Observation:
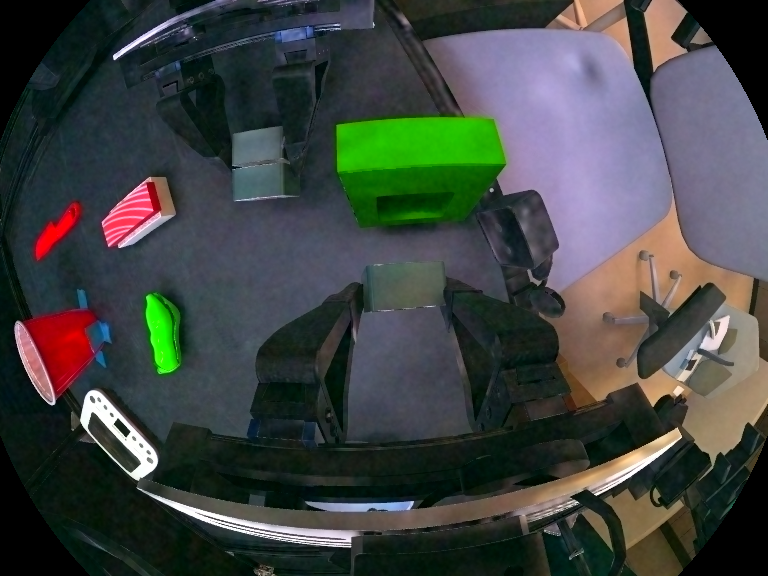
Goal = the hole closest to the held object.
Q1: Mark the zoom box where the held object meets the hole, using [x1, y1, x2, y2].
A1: [300, 180, 510, 390]
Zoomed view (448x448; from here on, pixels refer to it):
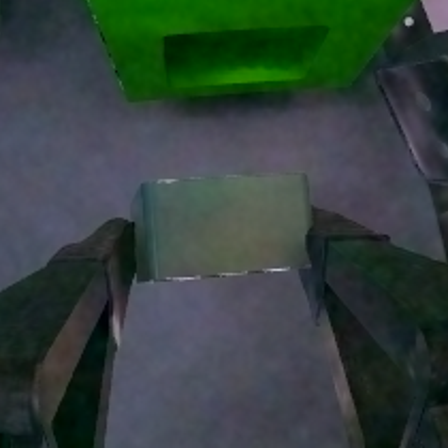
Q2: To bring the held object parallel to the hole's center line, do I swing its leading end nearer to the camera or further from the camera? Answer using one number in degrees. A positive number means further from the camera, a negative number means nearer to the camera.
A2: 0
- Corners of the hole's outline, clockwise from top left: (159, 36), (331, 25), (304, 79), (167, 88)
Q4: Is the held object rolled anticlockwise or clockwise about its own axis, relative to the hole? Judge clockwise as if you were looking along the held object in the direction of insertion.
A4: Clockwise
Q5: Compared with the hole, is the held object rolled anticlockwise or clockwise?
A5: Clockwise
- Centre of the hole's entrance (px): (241, 59)
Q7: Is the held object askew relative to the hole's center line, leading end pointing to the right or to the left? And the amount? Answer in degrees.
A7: Left, 1 deg
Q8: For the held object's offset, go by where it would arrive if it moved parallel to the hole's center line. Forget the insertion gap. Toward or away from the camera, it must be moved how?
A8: Toward the camera
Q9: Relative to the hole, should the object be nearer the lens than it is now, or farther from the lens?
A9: Nearer
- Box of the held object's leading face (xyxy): [128, 170, 310, 204]
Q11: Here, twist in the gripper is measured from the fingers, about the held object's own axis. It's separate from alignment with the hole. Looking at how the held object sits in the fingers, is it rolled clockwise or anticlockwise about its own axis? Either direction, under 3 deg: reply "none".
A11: Clockwise
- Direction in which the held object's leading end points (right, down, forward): [-0.09, -0.99, 0.08]
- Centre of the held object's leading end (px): (211, 189)
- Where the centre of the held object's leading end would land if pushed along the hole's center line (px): (199, 66)
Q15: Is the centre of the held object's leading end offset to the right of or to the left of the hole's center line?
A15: Left
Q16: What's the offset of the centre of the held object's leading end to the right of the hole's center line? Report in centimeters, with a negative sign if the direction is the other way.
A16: -1.05
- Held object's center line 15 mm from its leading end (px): (217, 250)
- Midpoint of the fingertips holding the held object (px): (214, 222)
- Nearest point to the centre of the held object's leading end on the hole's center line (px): (254, 183)
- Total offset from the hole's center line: 1.08 cm
